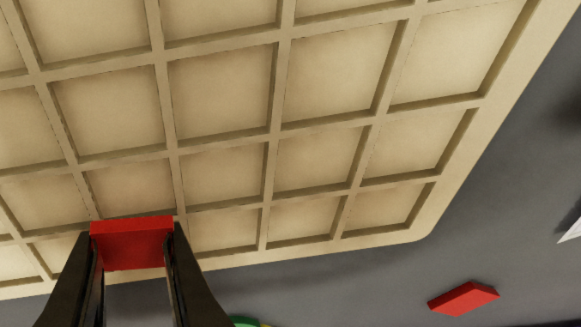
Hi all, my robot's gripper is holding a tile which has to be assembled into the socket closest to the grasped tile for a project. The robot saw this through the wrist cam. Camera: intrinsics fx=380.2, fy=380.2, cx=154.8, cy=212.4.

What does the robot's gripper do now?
Tilt the tile's back end 6.0° toward the viewer, pivoting on its leading end. Roll it 4.3° anticlockwise, as seen from its back end. Move the tile 10 mm toward the viewer. Then push it straight in.
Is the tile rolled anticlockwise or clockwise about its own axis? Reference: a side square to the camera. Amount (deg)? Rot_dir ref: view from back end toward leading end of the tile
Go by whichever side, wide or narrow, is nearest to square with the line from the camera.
5.2° anticlockwise
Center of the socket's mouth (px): (133, 194)
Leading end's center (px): (135, 238)
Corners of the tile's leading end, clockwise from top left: (89, 220), (172, 213), (174, 254), (104, 259)
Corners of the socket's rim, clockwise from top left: (81, 171), (168, 157), (177, 214), (103, 225)
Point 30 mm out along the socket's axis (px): (137, 273)
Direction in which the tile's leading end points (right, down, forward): [-0.05, -0.82, 0.58]
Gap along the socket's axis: 10 mm
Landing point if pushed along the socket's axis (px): (134, 215)
